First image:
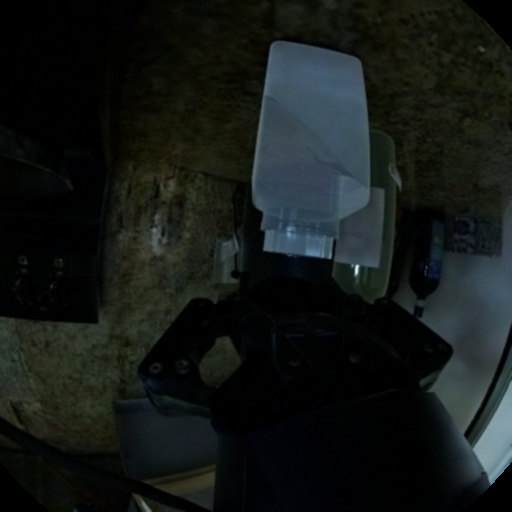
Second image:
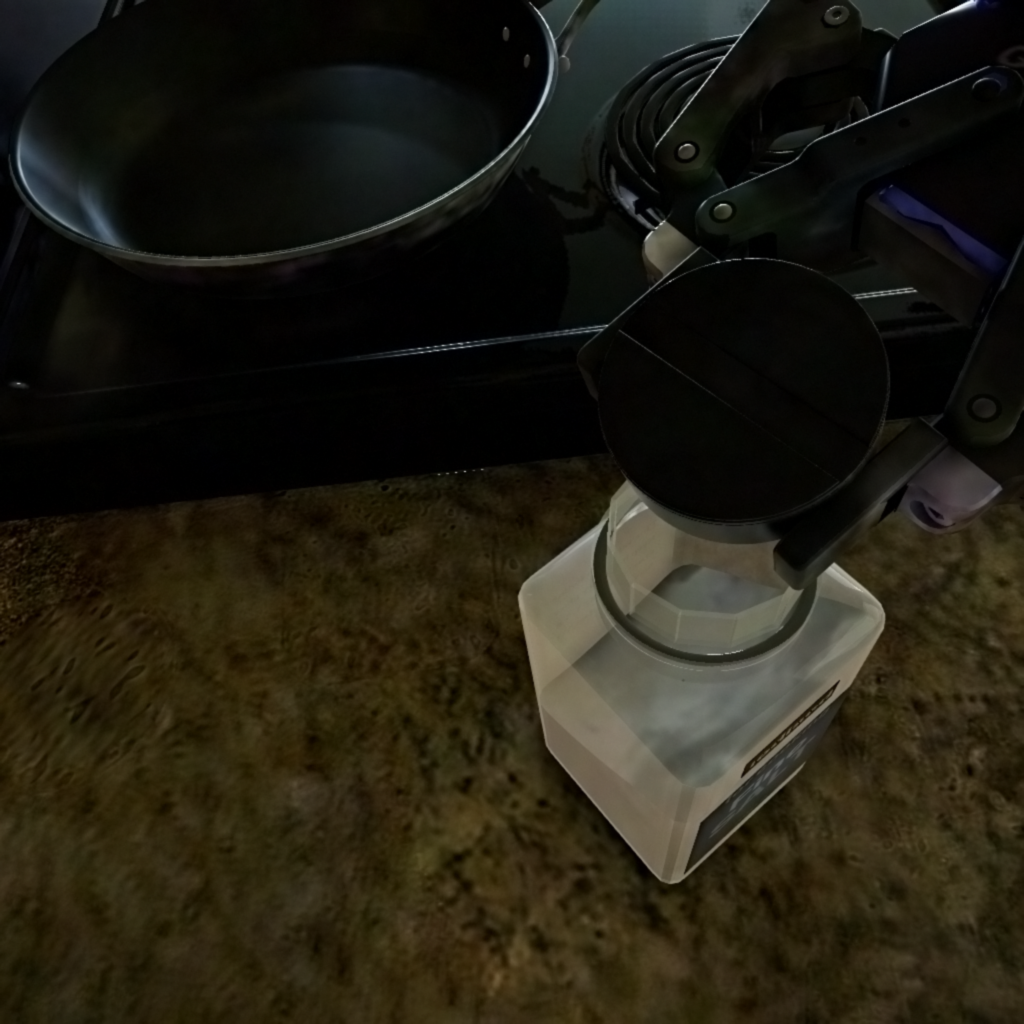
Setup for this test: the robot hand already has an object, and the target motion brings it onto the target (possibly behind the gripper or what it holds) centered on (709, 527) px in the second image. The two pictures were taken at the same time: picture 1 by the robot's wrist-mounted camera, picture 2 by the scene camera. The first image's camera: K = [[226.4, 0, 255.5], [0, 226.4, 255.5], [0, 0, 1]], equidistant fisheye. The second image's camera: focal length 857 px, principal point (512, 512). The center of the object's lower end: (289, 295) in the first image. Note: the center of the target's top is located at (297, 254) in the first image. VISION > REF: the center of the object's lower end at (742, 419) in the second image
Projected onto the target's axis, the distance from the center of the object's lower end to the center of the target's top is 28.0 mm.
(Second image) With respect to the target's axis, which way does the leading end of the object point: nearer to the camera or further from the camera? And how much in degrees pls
Further, 20°
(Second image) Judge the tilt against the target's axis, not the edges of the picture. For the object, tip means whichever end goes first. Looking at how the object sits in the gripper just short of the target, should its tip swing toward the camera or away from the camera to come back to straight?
Its tip should swing 20° toward the camera.
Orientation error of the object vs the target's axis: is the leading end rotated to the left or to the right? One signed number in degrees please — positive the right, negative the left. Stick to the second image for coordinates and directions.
8
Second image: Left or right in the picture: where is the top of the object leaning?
Left
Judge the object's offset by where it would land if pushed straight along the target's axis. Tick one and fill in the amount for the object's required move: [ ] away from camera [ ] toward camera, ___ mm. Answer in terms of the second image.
Toward camera, 10.2 mm
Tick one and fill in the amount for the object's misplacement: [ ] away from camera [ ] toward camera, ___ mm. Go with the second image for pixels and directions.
Away from camera, 10.2 mm
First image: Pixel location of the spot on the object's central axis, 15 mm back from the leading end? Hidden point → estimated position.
(287, 312)
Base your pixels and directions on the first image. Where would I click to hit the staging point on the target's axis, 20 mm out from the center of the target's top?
(293, 282)
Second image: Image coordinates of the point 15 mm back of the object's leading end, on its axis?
(737, 392)
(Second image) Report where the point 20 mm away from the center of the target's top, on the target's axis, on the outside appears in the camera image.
(718, 477)
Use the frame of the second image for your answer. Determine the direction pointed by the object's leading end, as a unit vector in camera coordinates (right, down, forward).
[0.32, 0.26, 0.91]
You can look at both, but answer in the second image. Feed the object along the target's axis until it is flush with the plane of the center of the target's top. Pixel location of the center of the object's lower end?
(728, 494)
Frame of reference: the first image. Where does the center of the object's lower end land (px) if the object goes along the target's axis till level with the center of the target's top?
(294, 254)
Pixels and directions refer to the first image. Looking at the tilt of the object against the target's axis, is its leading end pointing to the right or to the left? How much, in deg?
Left, 1°
